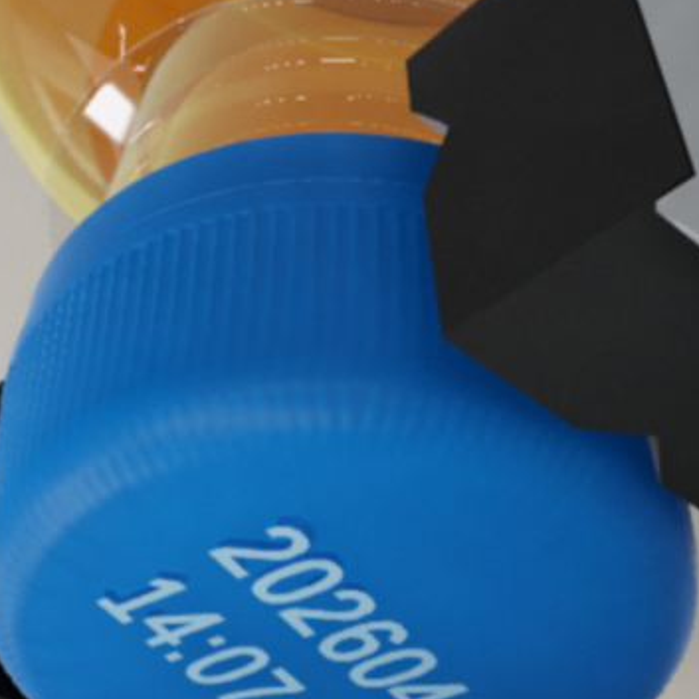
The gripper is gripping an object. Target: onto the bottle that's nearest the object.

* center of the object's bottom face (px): [331, 372]
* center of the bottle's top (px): [346, 312]
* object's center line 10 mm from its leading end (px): [331, 555]
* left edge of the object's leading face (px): [24, 346]
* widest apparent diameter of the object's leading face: 621 px
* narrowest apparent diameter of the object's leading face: 435 px
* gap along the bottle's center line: 4.4 mm
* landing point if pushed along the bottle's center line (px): [341, 307]
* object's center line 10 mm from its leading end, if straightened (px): [303, 550]
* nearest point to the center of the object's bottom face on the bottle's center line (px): [337, 377]
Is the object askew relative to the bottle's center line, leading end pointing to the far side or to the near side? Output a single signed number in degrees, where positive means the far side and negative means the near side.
-1
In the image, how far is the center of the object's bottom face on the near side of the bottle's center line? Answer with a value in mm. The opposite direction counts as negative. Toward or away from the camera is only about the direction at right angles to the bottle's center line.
+0.3
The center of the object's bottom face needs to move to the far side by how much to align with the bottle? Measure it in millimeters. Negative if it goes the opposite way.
+0.3
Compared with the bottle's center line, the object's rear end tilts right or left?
right
